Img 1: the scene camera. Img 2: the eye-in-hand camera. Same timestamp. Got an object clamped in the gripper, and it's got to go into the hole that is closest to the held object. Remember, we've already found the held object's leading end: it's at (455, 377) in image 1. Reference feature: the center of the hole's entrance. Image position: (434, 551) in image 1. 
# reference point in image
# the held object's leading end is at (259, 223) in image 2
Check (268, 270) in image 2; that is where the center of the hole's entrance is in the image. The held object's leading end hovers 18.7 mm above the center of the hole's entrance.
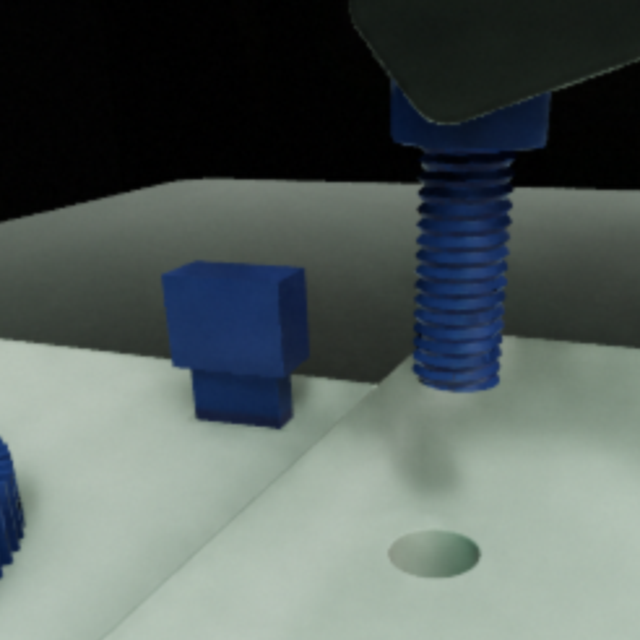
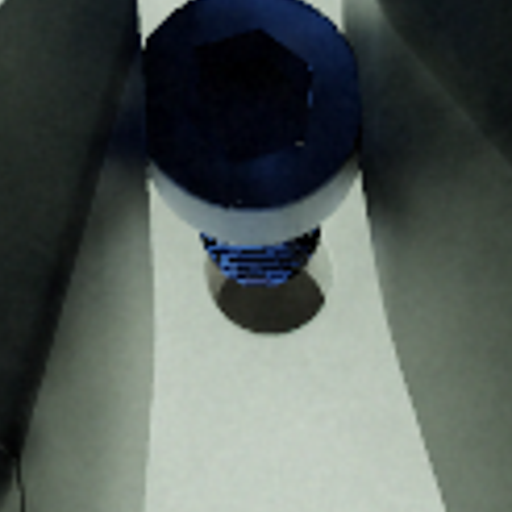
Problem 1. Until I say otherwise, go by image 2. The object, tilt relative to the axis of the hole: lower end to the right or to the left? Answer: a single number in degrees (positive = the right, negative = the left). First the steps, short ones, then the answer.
Lower end at (259, 223)
20 mm back along its center line: (251, 135)
If it were straight, that would be at (251, 125)
The difference has a component of 1.6 px to the left
At about 17.88 px/mm, that's 1.6 / 17.88 = 0.1 mm
Its top leans asin(0.1 / 20) = 0° that way
Answer: 0
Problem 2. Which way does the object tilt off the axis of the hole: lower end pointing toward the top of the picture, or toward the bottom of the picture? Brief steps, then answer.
Lower end at (259, 223)
20 mm back along its center line: (251, 135)
If it were straight, that would be at (251, 125)
The difference has a component of 10.0 px toward the bottom of the picture
At about 17.4 px/mm, that's 10.0 / 17.4 = 0.6 mm
Its top leans asin(0.6 / 20) = 2° that way, so its lower end points toward the top of the picture
Answer: up
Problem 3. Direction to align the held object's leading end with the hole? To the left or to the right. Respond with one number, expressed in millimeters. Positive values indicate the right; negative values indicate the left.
+0.5
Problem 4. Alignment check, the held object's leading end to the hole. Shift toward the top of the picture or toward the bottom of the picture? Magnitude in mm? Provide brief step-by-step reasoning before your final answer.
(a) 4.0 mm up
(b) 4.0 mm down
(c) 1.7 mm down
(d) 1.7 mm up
Lower end at (259, 223), hole at (268, 270)
Gap along the axis ≈ 18.7 mm
Pushed straight in, it lands at (264, 294)
Its miss has a component of 24.3 px toward the bottom of the picture
Scale that way ≈ 13.94 px/mm
Offset = 24.3 / 13.94 = 1.7 mm
Answer: d
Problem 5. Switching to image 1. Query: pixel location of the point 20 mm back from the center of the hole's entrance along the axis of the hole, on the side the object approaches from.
(436, 361)
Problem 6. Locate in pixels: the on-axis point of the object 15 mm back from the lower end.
(464, 206)
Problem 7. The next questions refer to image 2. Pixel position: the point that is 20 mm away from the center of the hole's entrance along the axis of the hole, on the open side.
(263, 191)
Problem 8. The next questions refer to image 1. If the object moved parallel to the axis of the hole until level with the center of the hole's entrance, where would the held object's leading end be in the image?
(451, 554)
